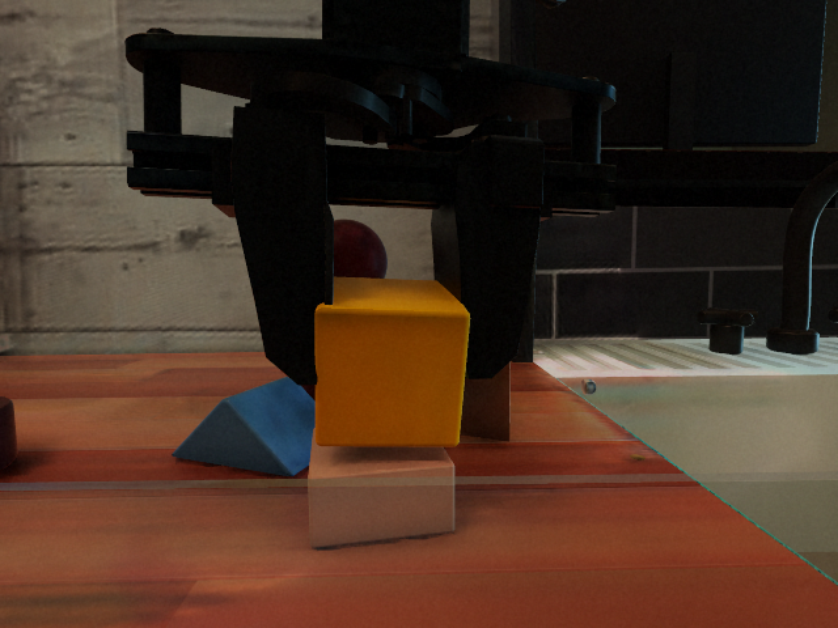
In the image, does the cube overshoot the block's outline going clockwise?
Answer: Yes.
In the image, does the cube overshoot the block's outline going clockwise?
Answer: Yes.
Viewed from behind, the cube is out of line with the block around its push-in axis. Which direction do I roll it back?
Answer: Counterclockwise
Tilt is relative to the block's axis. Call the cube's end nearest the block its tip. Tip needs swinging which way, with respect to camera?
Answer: Toward the camera.
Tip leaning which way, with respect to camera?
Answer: Away from the camera.
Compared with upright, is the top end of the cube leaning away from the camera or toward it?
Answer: toward
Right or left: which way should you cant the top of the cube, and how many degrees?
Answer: Left, 3 degrees
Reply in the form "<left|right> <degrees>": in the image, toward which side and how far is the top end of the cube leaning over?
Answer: right 3
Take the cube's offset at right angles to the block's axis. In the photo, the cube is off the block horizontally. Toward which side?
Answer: The right side
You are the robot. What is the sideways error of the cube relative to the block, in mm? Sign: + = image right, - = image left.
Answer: +2.4 mm
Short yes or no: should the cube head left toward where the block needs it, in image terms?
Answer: Yes
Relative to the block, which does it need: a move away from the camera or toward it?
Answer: toward
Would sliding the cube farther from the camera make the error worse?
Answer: Yes
